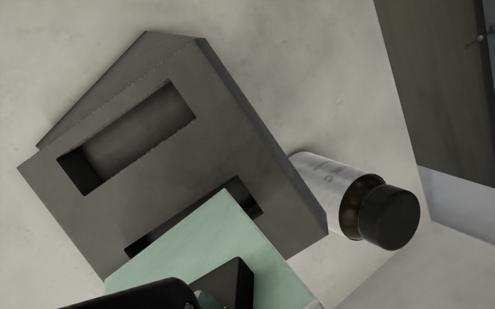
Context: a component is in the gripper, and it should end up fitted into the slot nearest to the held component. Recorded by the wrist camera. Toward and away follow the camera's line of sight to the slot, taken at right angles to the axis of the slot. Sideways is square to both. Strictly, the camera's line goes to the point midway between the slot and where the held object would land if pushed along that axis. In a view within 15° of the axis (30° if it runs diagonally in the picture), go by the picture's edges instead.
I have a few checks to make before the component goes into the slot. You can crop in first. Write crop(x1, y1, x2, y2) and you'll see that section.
crop(70, 19, 360, 309)
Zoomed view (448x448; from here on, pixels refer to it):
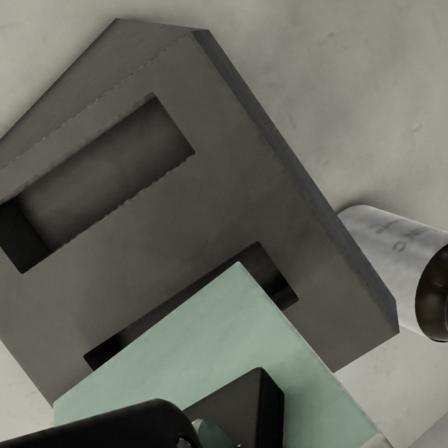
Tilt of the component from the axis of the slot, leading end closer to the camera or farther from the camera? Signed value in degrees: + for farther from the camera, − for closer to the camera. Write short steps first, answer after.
Leading end at (167, 356)
30 mm back along its center line: (180, 395)
If it were straight, that would be at (142, 400)
The difference has a component of 20.0 px closer to the camera
At about 3.67 px/mm, that's 20.0 / 3.67 = 5.4 mm
Its rear end leans asin(5.4 / 30) = 10° that way, so its leading end points farther from the camera
Final answer: 10
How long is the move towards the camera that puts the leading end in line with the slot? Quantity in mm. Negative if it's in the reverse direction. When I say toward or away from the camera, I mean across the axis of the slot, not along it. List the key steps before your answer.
Leading end at (167, 356), slot at (189, 328)
Gap along the axis ≈ 19.4 mm
Pushed straight in, it lands at (181, 333)
Its miss has a component of 7.9 px farther from the camera
Scale that way ≈ 3.09 px/mm
Offset = 7.9 / 3.09 = 2.6 mm
Final answer: 2.6
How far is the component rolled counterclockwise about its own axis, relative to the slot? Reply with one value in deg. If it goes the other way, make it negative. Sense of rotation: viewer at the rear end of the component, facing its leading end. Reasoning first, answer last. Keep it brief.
Across its leading end, its midline runs from (75, 427) to (258, 286)
Matched to the slot, that would run from (74, 427) to (259, 287)
So it's rolled about 1° counterclockwise
Final answer: 1
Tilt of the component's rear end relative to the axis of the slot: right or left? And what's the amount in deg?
Right, 15°
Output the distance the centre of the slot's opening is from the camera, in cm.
27.6 cm
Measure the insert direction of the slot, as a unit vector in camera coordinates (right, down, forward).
[0.09, -0.21, 0.97]
